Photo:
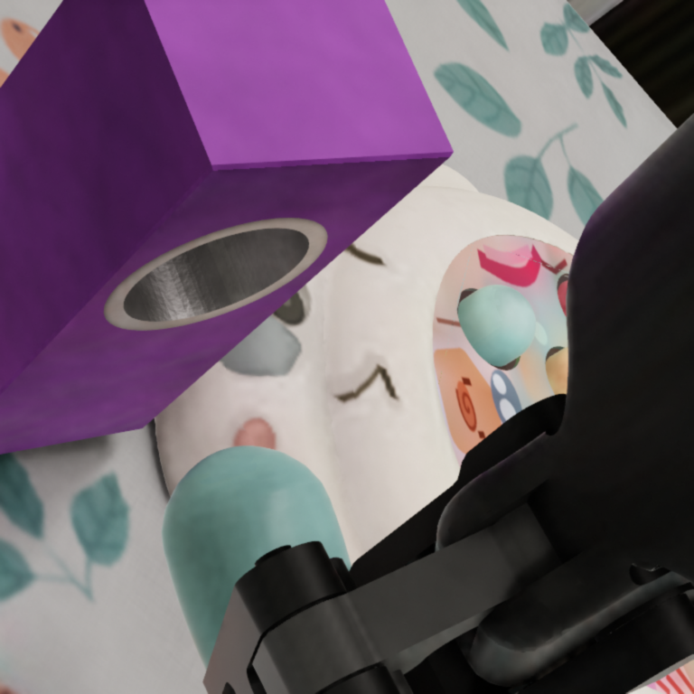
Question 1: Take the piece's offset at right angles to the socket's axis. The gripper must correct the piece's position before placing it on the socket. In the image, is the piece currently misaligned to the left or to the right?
To the left

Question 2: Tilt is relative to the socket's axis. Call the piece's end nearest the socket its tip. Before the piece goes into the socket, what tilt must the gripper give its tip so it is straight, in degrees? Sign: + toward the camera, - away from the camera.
-6.4°

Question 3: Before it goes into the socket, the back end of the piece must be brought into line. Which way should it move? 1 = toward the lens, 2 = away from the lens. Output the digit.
1

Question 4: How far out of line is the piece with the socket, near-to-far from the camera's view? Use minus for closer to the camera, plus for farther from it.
-1 mm

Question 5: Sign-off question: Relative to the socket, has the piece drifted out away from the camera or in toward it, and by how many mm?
In toward the camera, 1 mm

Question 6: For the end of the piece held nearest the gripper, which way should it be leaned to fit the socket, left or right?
right

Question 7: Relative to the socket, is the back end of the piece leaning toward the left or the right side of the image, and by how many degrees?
Toward the left side, 3.7 degrees

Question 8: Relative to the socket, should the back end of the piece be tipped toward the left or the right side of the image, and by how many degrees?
Toward the right side, 3.7 degrees
